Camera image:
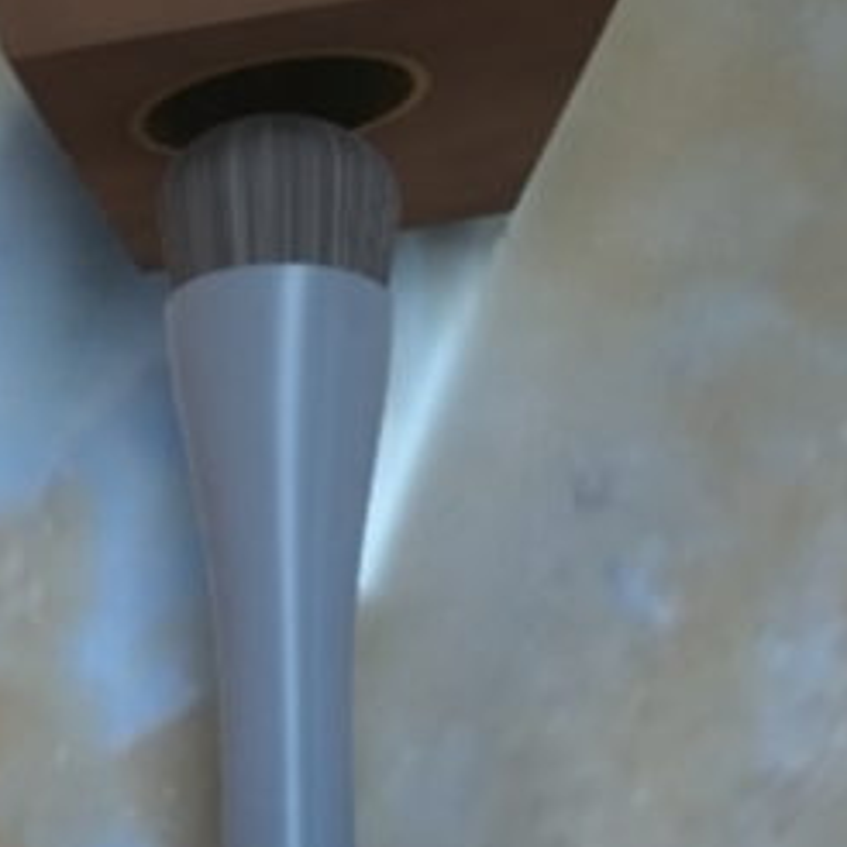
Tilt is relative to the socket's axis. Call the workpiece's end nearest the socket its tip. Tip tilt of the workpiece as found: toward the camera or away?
As found, the tip is tilted 11° away from the camera.

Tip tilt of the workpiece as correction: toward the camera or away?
As correction, the tip should be tilted 11° toward the camera.

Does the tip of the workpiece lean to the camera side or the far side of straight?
It leans to the far side, by 11°.

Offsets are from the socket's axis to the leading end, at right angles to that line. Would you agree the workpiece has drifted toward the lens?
No

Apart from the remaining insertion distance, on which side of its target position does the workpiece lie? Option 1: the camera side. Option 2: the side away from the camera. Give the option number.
2

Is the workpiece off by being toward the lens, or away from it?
Away from the lens, 2.4 mm.

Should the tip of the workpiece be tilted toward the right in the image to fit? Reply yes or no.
no

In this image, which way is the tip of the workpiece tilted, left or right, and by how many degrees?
Right, 7 degrees

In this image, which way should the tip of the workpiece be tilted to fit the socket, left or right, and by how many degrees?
Left, 7 degrees
